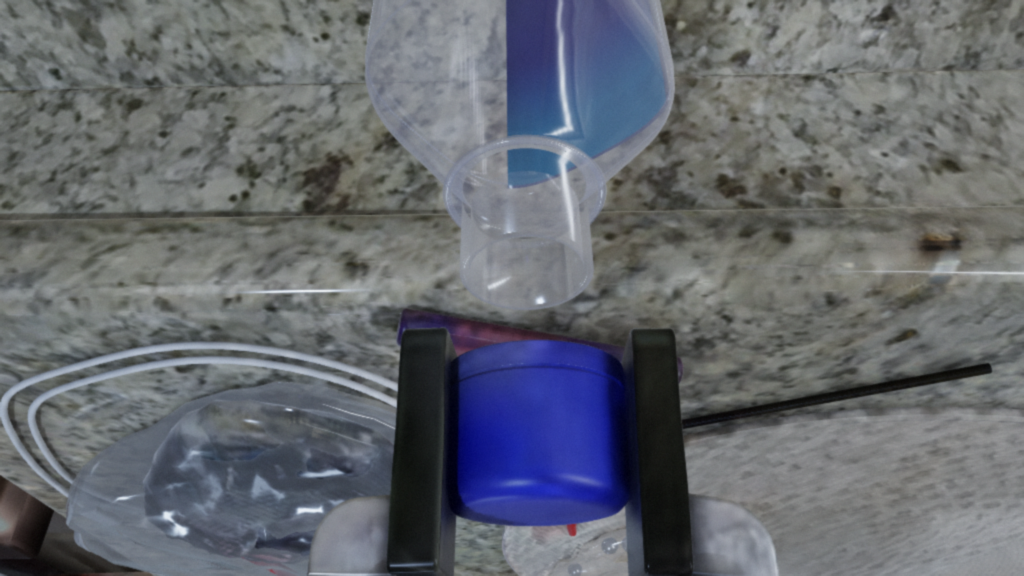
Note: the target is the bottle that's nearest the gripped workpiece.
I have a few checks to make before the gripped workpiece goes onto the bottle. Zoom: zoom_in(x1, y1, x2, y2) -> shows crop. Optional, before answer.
zoom_in(290, 86, 780, 576)
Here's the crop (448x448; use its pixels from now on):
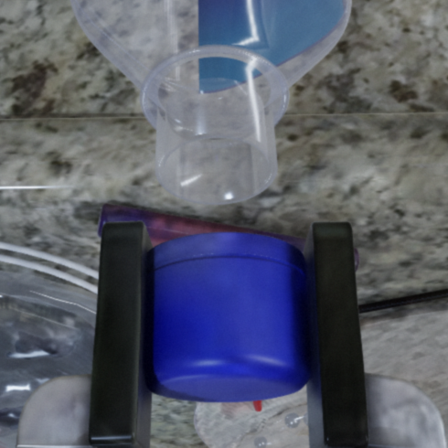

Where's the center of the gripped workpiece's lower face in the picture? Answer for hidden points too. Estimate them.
[222, 262]

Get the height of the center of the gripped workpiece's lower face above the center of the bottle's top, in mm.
21.1 mm

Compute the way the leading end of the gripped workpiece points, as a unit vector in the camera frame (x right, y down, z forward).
[-0.01, -0.89, 0.45]

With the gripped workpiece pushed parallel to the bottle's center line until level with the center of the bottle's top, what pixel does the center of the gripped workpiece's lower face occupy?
[220, 172]

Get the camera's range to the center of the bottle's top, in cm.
14.1 cm

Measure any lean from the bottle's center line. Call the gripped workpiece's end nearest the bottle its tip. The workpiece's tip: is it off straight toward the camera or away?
Toward, by 8°.

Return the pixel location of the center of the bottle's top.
[216, 171]

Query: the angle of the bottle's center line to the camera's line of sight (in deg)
53°
